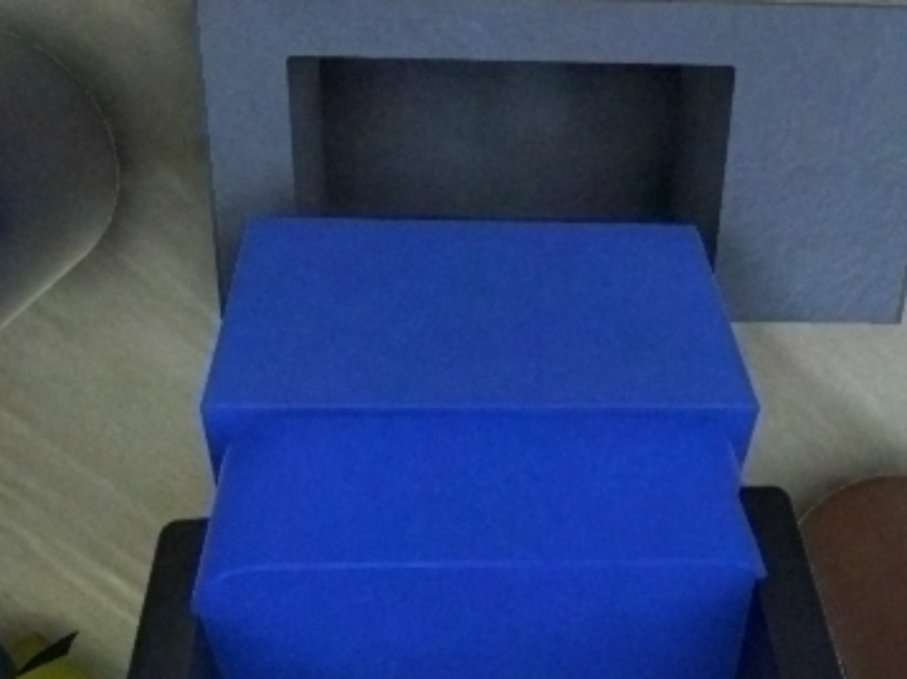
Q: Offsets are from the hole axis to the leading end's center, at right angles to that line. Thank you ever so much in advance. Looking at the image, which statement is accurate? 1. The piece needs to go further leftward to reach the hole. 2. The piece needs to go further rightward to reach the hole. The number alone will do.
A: 2

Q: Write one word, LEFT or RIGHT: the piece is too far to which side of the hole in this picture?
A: LEFT

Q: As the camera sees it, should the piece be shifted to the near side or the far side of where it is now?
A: the near side

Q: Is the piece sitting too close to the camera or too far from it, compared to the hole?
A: Too far

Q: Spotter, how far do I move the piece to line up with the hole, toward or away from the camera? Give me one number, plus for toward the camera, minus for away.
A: +18.4 mm

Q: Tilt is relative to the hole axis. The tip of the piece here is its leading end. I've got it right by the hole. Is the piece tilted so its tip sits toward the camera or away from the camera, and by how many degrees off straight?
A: Tip toward the camera, 17.5°

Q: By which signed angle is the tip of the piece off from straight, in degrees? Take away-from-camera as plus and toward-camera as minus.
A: -17.5°
